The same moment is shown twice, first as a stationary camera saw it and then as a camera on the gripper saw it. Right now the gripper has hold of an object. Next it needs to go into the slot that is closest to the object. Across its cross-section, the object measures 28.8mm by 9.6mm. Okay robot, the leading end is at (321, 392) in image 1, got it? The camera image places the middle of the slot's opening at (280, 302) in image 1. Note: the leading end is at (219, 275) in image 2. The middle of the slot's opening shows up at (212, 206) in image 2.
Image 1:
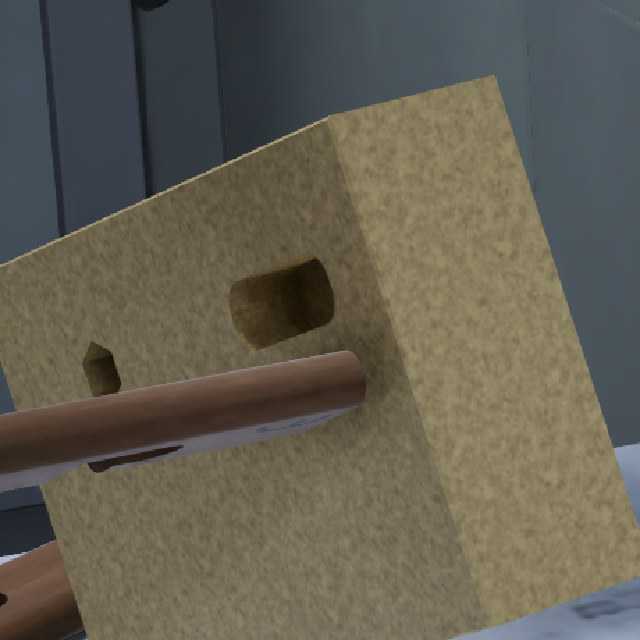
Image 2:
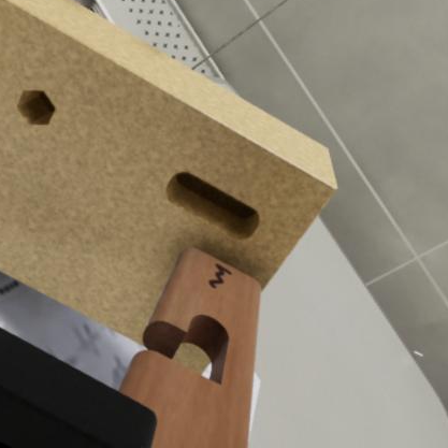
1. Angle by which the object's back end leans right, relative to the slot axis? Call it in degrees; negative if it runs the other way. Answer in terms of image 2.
-1.3
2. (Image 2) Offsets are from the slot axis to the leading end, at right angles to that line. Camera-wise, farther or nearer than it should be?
Farther
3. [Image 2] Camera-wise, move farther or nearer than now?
Nearer
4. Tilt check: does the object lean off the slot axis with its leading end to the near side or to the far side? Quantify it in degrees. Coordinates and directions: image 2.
far side, 5.6 degrees
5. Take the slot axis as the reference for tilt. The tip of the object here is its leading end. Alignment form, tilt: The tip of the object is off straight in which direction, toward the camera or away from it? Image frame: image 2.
The tip is off straight by 5.6° away from the camera.
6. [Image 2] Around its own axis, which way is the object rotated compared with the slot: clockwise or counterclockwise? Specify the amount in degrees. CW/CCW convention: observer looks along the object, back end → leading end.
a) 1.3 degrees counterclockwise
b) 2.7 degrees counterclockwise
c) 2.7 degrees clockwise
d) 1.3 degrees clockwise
b
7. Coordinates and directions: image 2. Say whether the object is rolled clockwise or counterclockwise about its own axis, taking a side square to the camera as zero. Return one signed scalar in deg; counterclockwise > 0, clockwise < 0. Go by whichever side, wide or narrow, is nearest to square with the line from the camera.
-14.0
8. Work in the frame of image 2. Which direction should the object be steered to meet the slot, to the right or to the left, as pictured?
It should be steered to the left.
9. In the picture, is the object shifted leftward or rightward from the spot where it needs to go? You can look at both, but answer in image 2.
It's shifted rightward.
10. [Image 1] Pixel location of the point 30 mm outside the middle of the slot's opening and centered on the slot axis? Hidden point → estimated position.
(137, 342)
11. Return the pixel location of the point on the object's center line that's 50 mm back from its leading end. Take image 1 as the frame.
(62, 442)
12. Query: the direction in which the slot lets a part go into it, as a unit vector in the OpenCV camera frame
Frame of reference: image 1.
[0.76, -0.23, 0.60]
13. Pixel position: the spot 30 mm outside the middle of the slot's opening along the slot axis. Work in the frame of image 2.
(196, 259)
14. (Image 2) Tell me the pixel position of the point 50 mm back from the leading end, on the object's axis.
(189, 390)
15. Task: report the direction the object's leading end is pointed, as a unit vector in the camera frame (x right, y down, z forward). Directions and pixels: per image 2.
[0.10, -0.23, 0.97]
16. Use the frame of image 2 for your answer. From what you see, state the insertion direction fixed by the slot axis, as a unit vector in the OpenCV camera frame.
[0.10, -0.32, 0.94]
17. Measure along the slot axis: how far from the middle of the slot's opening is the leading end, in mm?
6.3 mm
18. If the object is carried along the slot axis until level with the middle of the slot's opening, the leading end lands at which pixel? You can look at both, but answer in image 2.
(221, 264)
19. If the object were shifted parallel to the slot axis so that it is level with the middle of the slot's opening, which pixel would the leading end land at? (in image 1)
(351, 383)
